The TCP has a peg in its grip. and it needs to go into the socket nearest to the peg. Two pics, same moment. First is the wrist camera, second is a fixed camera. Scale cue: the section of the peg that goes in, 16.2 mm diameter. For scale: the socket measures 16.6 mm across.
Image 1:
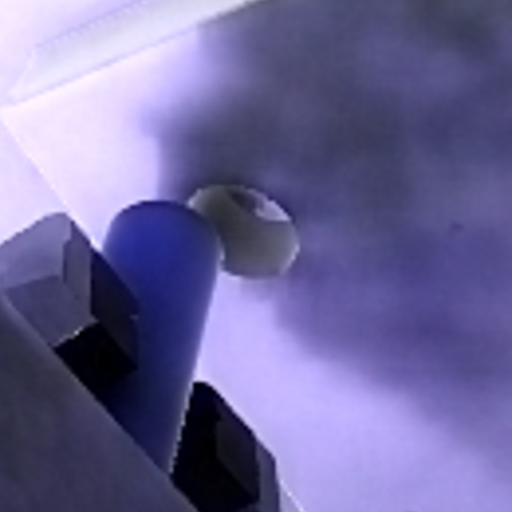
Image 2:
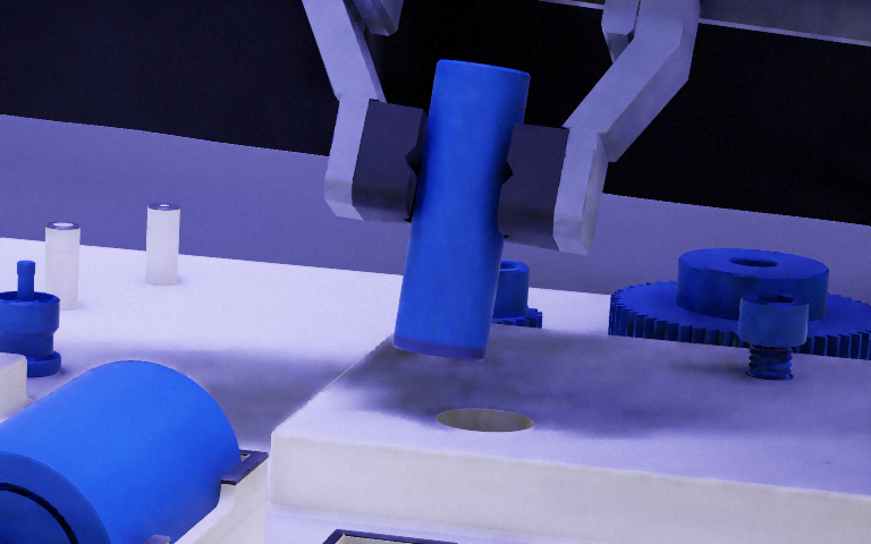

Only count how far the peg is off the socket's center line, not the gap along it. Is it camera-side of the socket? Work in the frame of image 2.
Yes.
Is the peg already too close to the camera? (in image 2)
Yes
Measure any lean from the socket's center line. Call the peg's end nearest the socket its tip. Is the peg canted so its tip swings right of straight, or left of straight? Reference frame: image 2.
Left
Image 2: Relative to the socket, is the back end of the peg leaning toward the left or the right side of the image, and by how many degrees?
Toward the right side, 5 degrees
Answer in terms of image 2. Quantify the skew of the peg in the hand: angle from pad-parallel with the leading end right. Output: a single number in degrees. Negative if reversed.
0
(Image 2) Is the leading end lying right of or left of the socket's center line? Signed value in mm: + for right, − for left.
-8.6
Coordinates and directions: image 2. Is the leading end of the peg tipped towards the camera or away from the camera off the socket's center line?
Towards
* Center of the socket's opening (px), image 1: (240, 233)
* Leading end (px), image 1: (164, 245)
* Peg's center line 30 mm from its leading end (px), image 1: (119, 398)
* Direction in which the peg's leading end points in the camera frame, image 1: [0.18, -0.56, 0.81]
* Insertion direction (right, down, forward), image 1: [0.35, -0.57, 0.74]
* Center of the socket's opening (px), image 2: (485, 419)
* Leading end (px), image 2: (438, 354)
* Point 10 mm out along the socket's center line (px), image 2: (488, 363)
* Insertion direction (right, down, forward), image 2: [-0.05, 0.98, 0.18]
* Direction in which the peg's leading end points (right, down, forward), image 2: [-0.15, 0.99, 0.03]
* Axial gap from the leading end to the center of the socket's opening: 11.3 mm
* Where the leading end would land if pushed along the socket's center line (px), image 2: (434, 418)
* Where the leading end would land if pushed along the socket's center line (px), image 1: (192, 195)
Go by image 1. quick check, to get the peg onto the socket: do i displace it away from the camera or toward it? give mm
away from the camera, 2.3 mm
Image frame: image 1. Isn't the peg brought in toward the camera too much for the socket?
Yes
